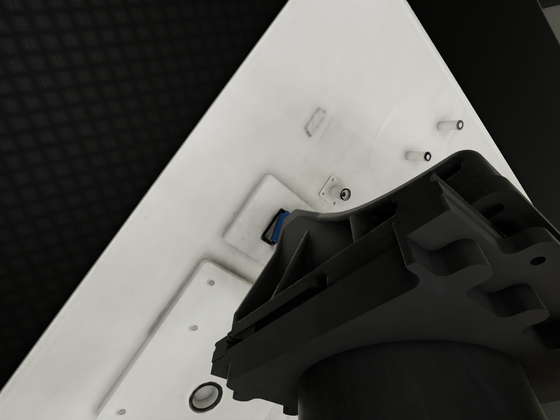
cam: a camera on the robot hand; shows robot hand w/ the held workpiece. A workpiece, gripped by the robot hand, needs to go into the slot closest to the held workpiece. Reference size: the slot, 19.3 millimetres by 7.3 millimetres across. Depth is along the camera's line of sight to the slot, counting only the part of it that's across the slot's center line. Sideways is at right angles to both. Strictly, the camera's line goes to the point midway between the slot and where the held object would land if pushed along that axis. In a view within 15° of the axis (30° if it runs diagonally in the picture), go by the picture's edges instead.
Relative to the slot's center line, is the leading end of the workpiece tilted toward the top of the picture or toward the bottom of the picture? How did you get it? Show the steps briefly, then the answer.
Leading end at (279, 227)
10 mm back along its center line: (286, 228)
If it were straight, that would be at (286, 231)
The difference has a component of 2.7 px toward the top of the picture
At about 1.64 px/mm, that's 2.7 / 1.64 = 1.6 mm
Its back end leans asin(1.6 / 10) = 9° that way, so its leading end points toward the bottom of the picture
Answer: down
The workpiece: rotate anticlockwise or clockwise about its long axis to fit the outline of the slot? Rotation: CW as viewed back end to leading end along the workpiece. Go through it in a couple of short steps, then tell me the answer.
Across its leading end, its midline runs from (274, 241) to (283, 214)
Matched to the slot, that would run from (272, 240) to (286, 216)
So it's rolled about 12° anticlockwise
Answer: clockwise
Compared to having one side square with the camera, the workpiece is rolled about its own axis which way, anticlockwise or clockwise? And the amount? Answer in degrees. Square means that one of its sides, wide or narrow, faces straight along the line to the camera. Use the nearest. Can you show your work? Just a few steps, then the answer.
Across its leading end, its midline runs from (274, 241) to (283, 214)
Square to the camera, that would run from (277, 241) to (281, 213)
So it's rolled about 12° clockwise
Answer: 12° clockwise
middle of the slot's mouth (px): (276, 227)
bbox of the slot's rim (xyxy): [263, 212, 288, 242]
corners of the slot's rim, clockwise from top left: (280, 212), (288, 218), (272, 242), (263, 236)
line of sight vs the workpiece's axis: 26°
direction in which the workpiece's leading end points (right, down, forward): [-0.44, -0.01, 0.90]
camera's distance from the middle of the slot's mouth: 20.6 cm
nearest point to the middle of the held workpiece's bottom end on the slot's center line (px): (279, 228)
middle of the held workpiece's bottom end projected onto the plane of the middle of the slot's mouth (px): (276, 226)
